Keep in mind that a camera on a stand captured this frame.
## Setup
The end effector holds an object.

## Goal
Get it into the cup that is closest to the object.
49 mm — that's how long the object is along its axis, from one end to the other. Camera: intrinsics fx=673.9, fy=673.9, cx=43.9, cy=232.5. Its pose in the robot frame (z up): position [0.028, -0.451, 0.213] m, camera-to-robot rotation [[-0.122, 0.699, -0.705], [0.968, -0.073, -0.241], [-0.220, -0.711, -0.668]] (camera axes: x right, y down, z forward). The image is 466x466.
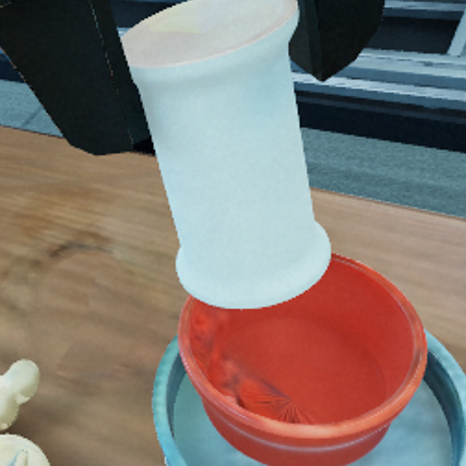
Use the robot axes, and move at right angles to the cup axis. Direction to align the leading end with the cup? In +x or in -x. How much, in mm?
+x, 6 mm

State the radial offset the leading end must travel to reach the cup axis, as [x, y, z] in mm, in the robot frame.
[6.1, 7.8, 0.0]

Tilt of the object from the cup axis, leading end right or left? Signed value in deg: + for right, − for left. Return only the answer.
8.5

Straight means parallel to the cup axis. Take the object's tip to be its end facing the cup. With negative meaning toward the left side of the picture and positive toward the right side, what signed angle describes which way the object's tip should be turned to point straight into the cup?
-8.5°

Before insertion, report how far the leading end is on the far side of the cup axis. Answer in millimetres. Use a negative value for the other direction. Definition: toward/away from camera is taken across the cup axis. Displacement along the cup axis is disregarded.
5

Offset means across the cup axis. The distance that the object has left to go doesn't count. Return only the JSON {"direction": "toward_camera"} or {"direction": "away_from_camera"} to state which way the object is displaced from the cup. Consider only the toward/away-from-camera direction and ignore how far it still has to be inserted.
{"direction": "away_from_camera"}

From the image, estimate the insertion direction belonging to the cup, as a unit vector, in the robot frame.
[0.00, 0.00, -1.00]

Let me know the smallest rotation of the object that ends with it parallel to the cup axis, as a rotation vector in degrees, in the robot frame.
[-8, 9, 0]

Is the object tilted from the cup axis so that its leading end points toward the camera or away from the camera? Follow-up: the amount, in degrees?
Toward, 7.9°
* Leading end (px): (251, 260)
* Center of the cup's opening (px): (295, 328)
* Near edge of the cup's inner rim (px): (296, 422)
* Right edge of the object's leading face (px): (331, 252)
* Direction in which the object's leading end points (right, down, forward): [0.32, 0.79, 0.51]

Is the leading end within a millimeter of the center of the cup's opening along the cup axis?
No
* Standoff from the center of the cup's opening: 15 mm
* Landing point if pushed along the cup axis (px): (252, 307)
